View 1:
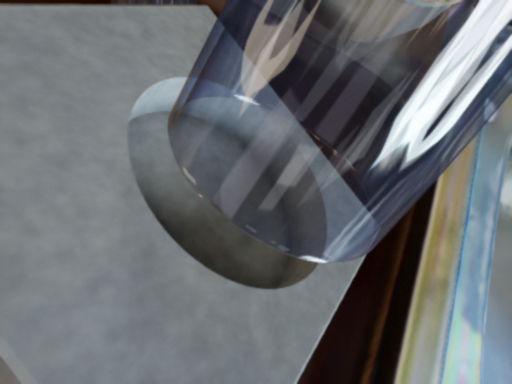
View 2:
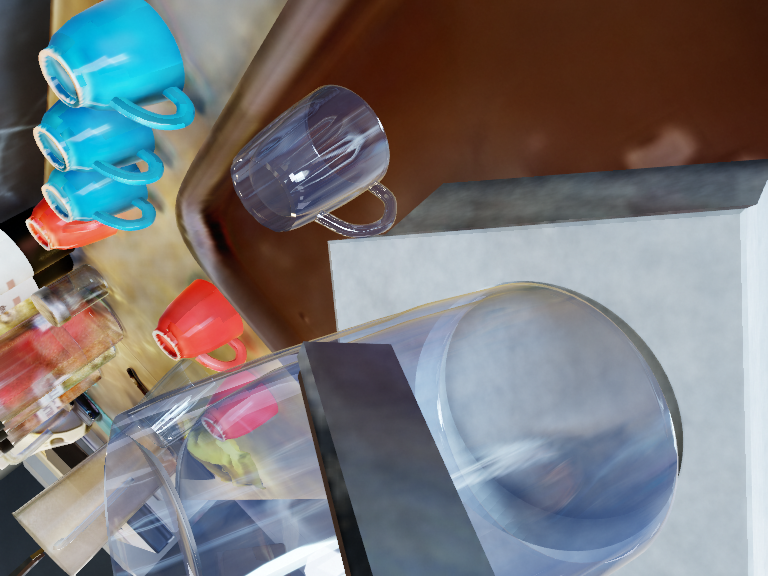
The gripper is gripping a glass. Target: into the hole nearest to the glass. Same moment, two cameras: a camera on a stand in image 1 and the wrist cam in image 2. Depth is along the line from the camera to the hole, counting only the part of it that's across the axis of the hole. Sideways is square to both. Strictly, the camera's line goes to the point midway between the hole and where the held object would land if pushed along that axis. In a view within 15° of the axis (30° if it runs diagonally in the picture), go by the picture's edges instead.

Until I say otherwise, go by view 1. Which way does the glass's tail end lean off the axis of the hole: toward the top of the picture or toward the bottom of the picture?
Up
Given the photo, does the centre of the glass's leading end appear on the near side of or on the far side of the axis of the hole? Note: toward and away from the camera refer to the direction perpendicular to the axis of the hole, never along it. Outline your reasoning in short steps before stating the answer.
View 1: leading end at (279, 167), hole at (242, 172)
View 2: leading end at (536, 422), hole at (530, 417)
Let g be the gap along the axis, d the offset away from view 1's camera, and s the offset downward in view 1
s ≈ 6.7 mm
In view 1 it looks 10.3 mm out along the axis: 0.79 g + 0.61 d - 0.02 s = 10.3
In view 2 it looks -0.3 mm out along the axis: 0.51 g - 0.54 d - 0.67 s = -0.3
Solving: g = 11.1 mm, d = 2.7 mm
Answer: Far side
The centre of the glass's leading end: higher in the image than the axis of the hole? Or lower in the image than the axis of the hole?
Lower
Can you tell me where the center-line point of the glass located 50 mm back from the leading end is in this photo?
(375, 29)
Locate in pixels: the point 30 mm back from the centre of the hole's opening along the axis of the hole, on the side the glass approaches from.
(303, 120)
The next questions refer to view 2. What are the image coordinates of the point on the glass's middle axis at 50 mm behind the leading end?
(398, 479)
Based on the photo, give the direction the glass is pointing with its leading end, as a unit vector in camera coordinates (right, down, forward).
[0.78, -0.11, 0.62]
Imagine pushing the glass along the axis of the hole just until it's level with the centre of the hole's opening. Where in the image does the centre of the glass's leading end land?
(550, 409)
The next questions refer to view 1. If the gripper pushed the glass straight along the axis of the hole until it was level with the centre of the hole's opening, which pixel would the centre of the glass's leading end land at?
(258, 184)
